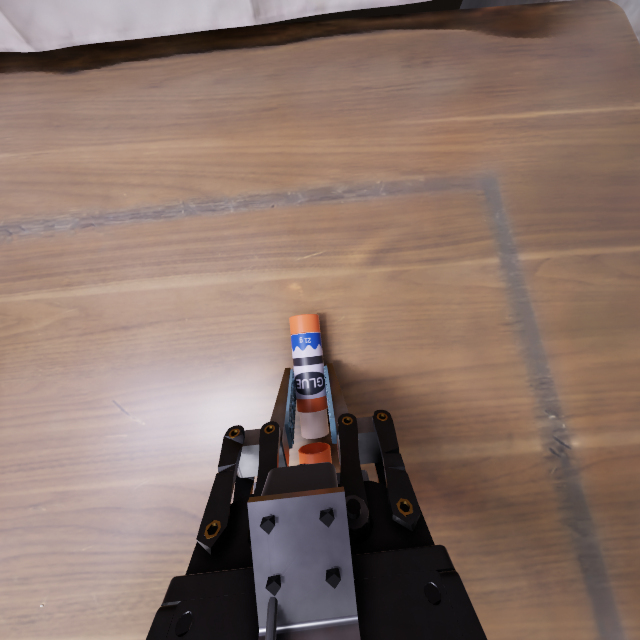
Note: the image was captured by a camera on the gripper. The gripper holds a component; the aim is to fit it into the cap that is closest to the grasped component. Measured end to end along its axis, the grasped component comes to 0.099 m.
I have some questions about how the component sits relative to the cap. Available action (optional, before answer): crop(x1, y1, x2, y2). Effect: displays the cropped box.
crop(260, 340, 400, 480)
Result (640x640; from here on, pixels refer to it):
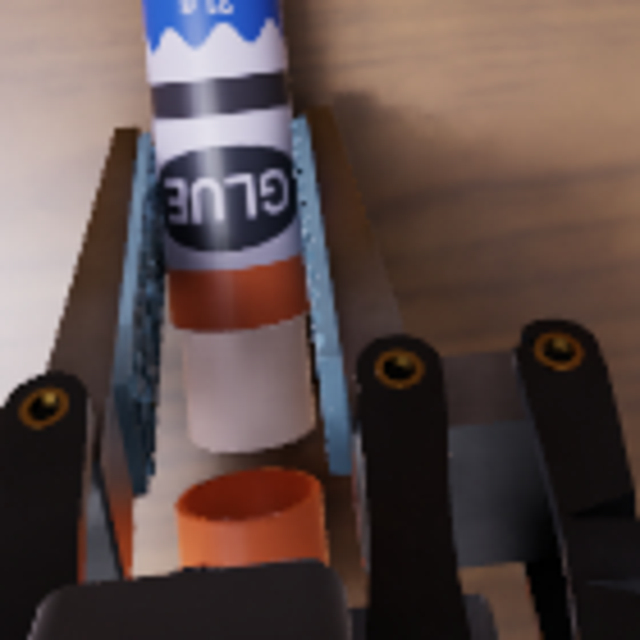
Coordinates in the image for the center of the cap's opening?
(248, 493)
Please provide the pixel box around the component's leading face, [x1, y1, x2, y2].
[190, 405, 315, 452]
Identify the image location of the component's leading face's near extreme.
(255, 450)
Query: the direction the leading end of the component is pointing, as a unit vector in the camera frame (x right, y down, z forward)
[0.10, 0.99, -0.13]
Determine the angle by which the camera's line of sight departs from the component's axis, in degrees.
71
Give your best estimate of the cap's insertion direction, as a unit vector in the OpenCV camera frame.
[0.11, 0.98, -0.19]
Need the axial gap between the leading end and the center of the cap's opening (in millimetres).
10.3
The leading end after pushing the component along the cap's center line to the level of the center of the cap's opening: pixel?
(258, 488)
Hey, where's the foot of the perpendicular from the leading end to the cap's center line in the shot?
(242, 431)
